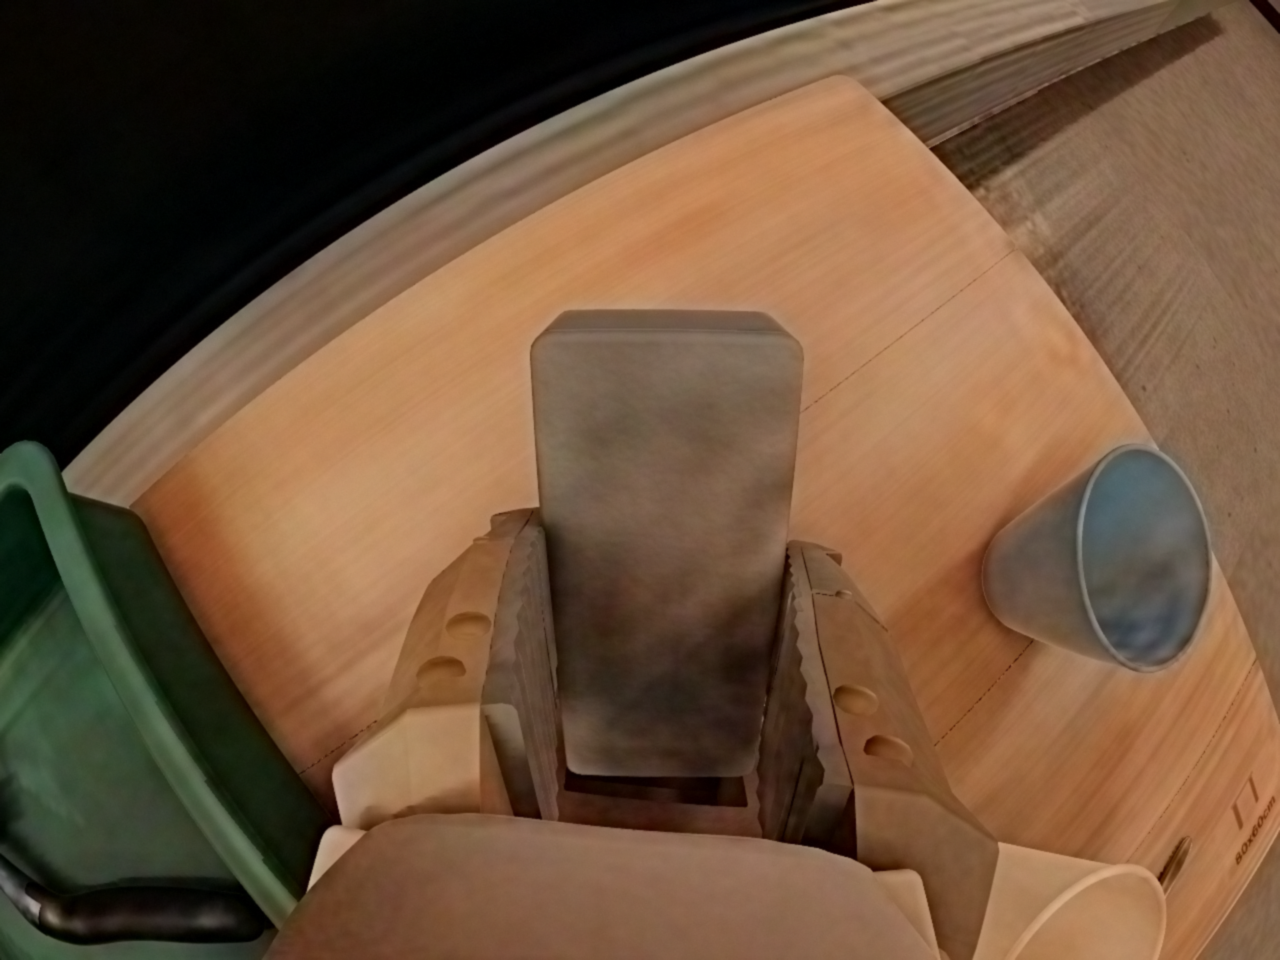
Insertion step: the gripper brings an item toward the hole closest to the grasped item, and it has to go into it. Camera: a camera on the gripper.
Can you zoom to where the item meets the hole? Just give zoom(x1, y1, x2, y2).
zoom(260, 170, 980, 890)
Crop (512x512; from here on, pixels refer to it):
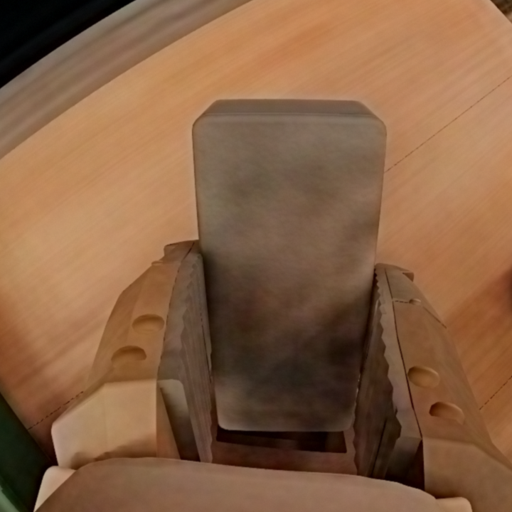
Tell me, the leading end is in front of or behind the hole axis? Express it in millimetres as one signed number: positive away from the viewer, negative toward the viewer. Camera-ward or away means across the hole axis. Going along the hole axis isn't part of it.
3.1
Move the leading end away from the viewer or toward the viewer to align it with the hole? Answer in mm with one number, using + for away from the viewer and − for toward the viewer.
-3.1
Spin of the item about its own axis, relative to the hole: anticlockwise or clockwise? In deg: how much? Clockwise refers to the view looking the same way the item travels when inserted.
1° clockwise
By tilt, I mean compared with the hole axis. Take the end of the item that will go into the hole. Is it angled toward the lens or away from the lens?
Away from the lens
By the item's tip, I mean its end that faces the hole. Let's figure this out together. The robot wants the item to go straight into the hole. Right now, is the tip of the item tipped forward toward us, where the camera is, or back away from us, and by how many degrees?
Back away from us, 8 degrees.
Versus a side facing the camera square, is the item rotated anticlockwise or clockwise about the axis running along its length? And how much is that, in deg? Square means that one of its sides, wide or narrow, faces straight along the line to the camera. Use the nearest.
1° anticlockwise
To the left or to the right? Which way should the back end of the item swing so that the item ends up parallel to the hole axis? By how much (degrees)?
8° right
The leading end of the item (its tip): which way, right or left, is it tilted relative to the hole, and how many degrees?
Right, 8°
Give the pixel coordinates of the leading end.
[284, 403]
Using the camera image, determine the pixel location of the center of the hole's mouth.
[281, 420]
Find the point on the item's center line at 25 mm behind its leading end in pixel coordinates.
[286, 361]
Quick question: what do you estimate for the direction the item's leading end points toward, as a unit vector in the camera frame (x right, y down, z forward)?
[0.00, 0.92, 0.40]
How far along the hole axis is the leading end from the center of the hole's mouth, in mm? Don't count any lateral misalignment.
7.4 mm
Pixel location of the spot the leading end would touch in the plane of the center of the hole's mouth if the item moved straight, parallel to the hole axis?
[282, 416]
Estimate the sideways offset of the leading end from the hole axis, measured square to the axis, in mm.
3.1
